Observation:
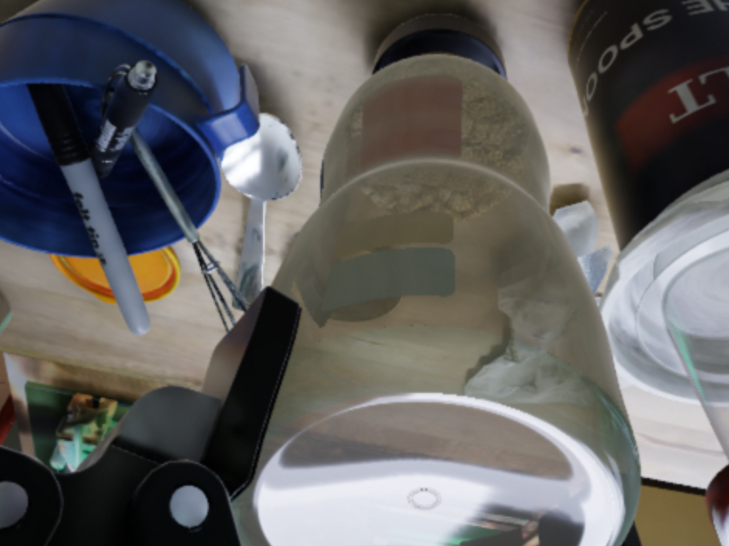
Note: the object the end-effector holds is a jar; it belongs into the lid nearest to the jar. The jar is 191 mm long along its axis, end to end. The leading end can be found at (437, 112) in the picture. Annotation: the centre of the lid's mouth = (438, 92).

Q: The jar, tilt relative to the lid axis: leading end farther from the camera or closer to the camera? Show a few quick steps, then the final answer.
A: Leading end at (437, 112)
50 mm back along its center line: (436, 163)
If it were straight, that would be at (436, 182)
The difference has a component of 18.3 px closer to the camera
At about 1.99 px/mm, that's 18.3 / 1.99 = 9.2 mm
Its back end leans asin(9.2 / 50) = 11° that way, so its leading end points farther from the camera
=> Farther
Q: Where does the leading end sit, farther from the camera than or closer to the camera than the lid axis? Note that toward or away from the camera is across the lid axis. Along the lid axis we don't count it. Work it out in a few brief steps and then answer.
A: Leading end at (437, 112), lid at (438, 92)
Gap along the axis ≈ 12.8 mm
Pushed straight in, it lands at (438, 96)
Its miss has a component of 4.8 px farther from the camera
Scale that way ≈ 1.82 px/mm
Offset = 4.8 / 1.82 = 2.6 mm
=> Farther
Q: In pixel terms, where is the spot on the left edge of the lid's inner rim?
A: (374, 90)
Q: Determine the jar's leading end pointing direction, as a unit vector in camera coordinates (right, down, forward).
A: [0.03, -0.49, 0.87]
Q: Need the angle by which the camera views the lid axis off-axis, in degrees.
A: 32°
